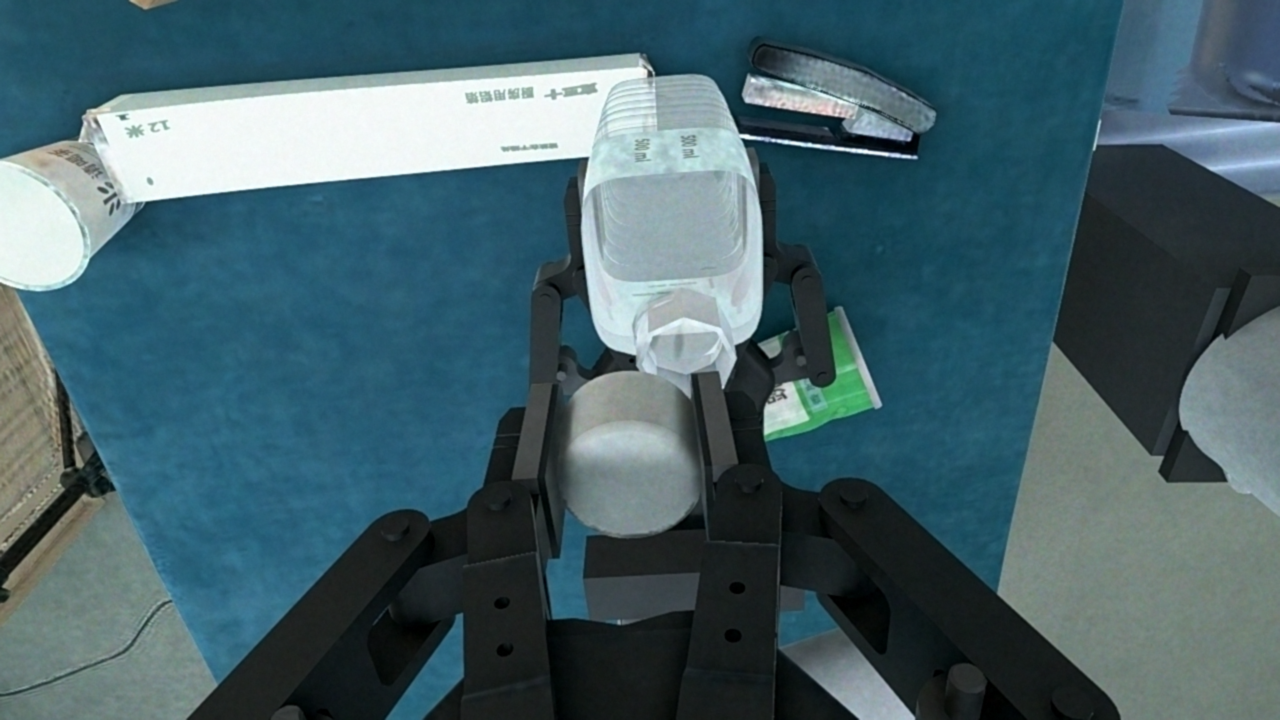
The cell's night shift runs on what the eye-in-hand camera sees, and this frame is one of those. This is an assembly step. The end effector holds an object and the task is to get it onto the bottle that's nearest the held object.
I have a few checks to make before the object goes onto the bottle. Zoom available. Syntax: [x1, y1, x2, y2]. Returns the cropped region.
[440, 240, 760, 560]
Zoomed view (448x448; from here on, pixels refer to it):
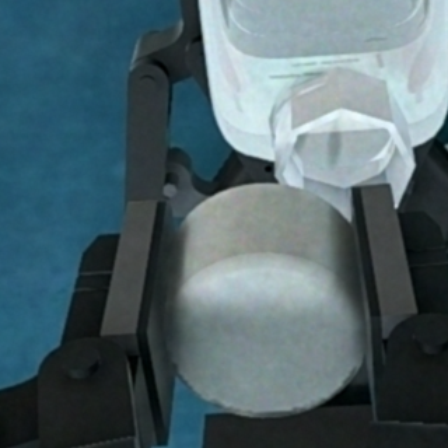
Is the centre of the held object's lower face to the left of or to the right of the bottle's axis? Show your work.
Leading end at (265, 264), bottle at (344, 170)
Gap along the axis ≈ 28.7 mm
Pushed straight on, it lands at (268, 175)
Its miss has a component of 76.8 px left
Scale that way ≈ 5.29 px/mm
Offset = 76.8 / 5.29 = 14.5 mm
=> Left
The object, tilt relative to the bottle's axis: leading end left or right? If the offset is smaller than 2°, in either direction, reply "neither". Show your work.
Leading end at (265, 264)
20 mm back along its center line: (265, 340)
If it were straight, that would be at (263, 340)
The difference has a component of 2.0 px right
At about 6.53 px/mm, that's 2.0 / 6.53 = 0.3 mm
Its back end leans asin(0.3 / 20) = 1° that way, so its leading end points left
=> neither
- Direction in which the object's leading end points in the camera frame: [-0.01, -0.52, 0.86]
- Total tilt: 1°
